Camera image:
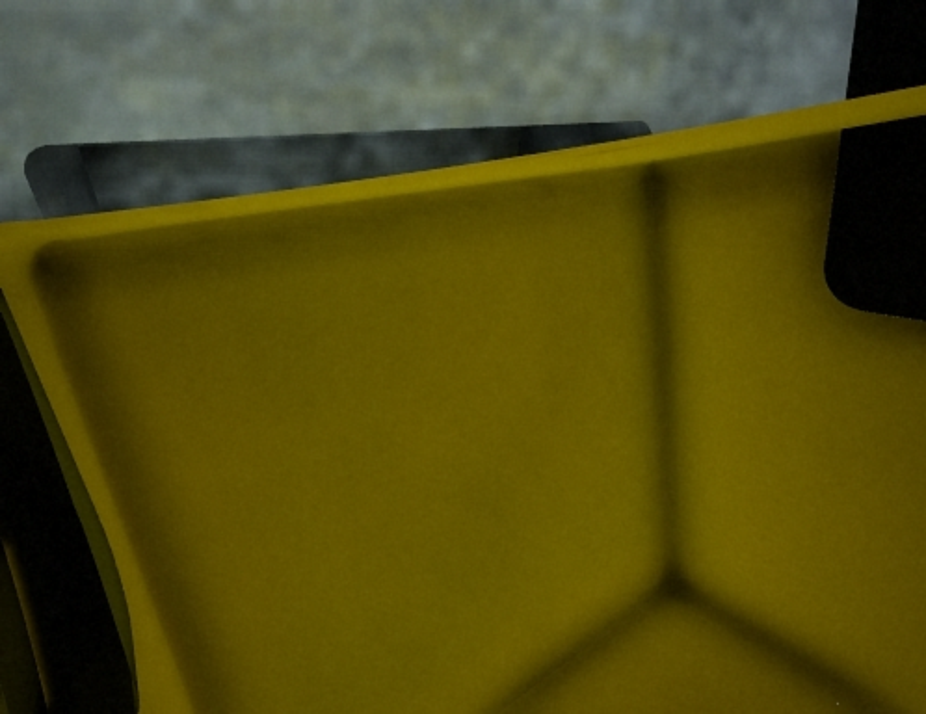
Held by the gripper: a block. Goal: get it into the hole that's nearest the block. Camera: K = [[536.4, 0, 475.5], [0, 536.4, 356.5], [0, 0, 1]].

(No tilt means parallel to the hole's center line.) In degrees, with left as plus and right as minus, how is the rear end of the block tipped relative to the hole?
-16.0°
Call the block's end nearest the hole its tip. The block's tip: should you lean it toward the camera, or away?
toward
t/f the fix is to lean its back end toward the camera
false
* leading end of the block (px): (478, 483)
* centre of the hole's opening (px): (412, 379)
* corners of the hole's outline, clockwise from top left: (13, 147), (660, 117), (562, 466), (204, 598)
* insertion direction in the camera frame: [-0.46, -0.57, 0.68]
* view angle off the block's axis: 40.7 degrees
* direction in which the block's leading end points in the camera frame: [-0.55, -0.16, 0.82]
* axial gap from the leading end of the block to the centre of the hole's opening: 15.1 mm
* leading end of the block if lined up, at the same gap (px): (476, 482)
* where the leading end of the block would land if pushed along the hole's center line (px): (414, 380)
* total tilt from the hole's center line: 25.6 degrees
